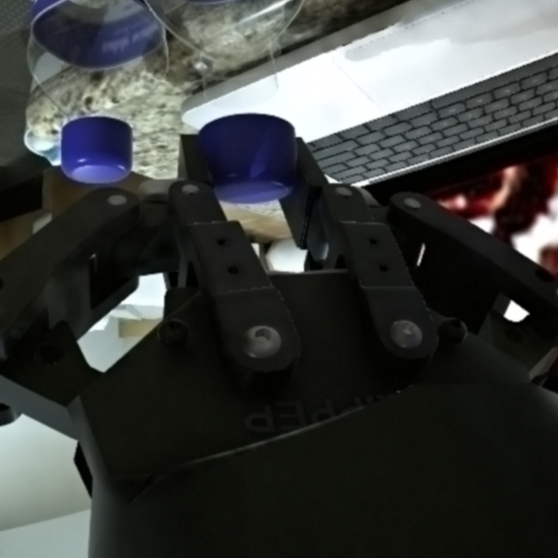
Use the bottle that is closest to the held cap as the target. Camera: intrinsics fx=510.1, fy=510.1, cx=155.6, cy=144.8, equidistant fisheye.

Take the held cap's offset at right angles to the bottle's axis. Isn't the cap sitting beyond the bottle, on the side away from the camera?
No

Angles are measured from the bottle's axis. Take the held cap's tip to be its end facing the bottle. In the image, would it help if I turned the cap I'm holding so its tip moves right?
No

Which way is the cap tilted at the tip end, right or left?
Right

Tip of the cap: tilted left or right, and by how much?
Right by 4°
